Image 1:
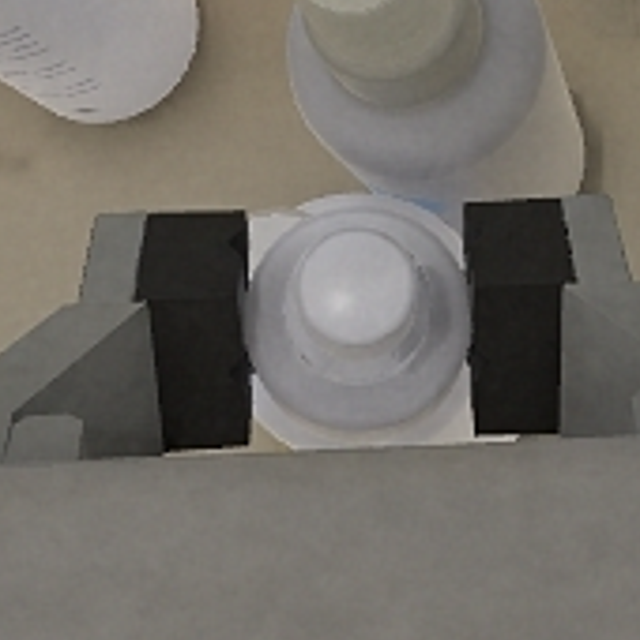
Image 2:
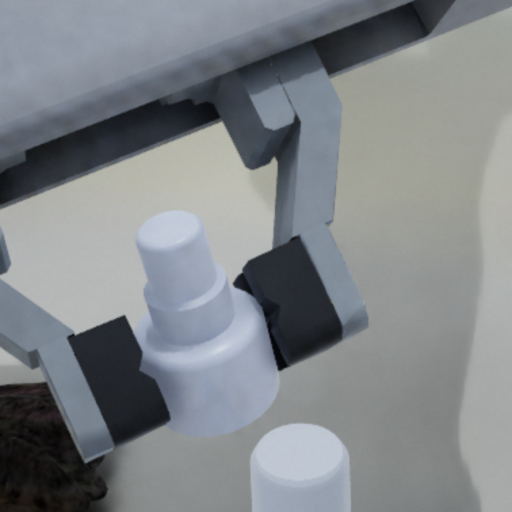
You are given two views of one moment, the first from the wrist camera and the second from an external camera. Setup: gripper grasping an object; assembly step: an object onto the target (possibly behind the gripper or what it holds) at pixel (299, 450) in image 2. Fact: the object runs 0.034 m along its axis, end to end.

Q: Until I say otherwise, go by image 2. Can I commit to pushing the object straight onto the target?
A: No. Swing the object's back end 8.5 degrees right and 5.3 degrees away from the camera, pivoting on its leading end. Shift the object 13.6 mm right and 2.7 mm toward the camera. Then push it straight on.

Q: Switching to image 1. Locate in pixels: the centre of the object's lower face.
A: (359, 336)

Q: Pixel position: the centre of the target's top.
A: (273, 282)

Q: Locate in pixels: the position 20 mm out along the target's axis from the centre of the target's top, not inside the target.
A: (229, 259)

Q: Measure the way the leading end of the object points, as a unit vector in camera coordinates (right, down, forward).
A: [-0.04, 0.27, 0.96]

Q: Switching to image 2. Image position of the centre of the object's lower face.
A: (216, 390)

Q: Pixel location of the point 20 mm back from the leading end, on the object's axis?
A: (189, 299)

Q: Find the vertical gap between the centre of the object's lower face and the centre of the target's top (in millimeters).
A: 12.3

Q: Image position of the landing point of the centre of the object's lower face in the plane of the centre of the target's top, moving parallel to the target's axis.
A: (221, 445)

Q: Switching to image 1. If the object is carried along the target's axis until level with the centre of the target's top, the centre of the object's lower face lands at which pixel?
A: (380, 346)
